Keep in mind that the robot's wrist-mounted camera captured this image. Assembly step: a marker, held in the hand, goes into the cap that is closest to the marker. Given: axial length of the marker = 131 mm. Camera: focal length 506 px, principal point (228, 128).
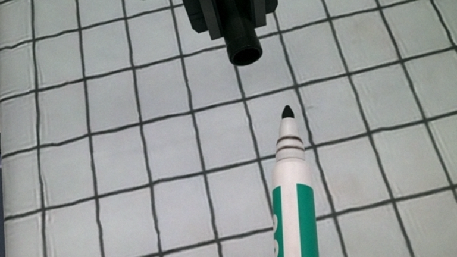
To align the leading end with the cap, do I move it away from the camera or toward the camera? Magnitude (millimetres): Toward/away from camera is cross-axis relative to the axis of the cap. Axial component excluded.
0.8 mm away

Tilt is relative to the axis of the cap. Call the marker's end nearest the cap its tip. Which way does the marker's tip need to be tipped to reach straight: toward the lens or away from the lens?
Toward the lens, by 9°.

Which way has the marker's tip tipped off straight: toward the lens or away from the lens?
Away from the lens, by 9°.

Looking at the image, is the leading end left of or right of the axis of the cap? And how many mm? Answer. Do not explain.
10.6 mm right

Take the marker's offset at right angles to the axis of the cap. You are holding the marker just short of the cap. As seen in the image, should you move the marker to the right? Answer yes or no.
No

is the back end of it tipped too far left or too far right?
left

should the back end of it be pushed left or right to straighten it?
right

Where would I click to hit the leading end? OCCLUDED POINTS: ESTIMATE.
(287, 105)

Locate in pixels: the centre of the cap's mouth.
(246, 56)

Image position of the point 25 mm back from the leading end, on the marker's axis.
(290, 156)

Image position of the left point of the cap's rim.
(233, 61)

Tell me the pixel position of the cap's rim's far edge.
(248, 63)

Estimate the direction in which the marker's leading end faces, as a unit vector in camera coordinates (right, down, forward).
[0.01, -0.85, 0.52]

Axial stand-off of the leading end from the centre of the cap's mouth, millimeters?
30.9 mm

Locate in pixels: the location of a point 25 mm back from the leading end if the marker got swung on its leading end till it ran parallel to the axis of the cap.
(304, 157)

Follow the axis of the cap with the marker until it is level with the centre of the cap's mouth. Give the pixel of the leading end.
(267, 48)
